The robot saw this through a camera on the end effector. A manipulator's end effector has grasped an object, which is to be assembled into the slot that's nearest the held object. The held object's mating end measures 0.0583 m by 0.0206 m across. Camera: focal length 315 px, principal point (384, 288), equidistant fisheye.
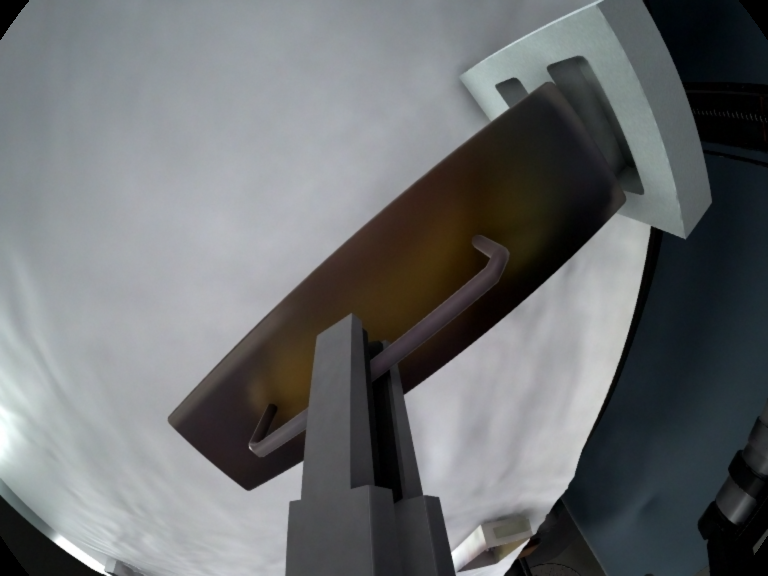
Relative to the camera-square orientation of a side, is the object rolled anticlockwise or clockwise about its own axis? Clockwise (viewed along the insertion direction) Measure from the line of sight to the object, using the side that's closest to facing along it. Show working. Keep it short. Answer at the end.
Across its leading end, its midline runs from (541, 86) to (614, 199)
Square to the camera, that would run from (535, 93) to (624, 198)
So it's rolled about 14° clockwise
Final answer: Clockwise
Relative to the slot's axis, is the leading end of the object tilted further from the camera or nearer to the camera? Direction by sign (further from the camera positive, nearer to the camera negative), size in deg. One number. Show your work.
If it were straight, the object would be seen about 55° from end-on
It's seen about 54° from end-on
Its back end leans 55 - 54 = 1° nearer to the camera, so its leading end points further from the camera
Final answer: 1
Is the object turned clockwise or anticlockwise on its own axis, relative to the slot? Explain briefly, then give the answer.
Across its leading end, its midline runs from (541, 86) to (614, 199)
Matched to the slot, that would run from (548, 83) to (606, 198)
So it's rolled about 12° anticlockwise
Final answer: Anticlockwise
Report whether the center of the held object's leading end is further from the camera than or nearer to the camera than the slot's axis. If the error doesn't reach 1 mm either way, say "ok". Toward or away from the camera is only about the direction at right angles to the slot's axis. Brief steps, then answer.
Leading end at (582, 143), slot at (600, 128)
Gap along the axis ≈ 7.6 mm
Pushed straight in, it lands at (592, 134)
Its miss has a component of 9.8 px further from the camera
Scale that way ≈ 1.33 px/mm
Offset = 9.8 / 1.33 = 7.4 mm
Final answer: Further
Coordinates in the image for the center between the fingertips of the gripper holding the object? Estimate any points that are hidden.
(356, 343)
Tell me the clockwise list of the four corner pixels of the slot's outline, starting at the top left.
(544, 66), (583, 53), (646, 196), (606, 186)
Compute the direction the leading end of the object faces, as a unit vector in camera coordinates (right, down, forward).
[0.76, -0.64, -0.15]
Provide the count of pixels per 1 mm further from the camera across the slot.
1.4
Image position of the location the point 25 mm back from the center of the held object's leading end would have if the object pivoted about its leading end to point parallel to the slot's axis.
(544, 175)
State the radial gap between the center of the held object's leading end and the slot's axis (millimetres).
7.4
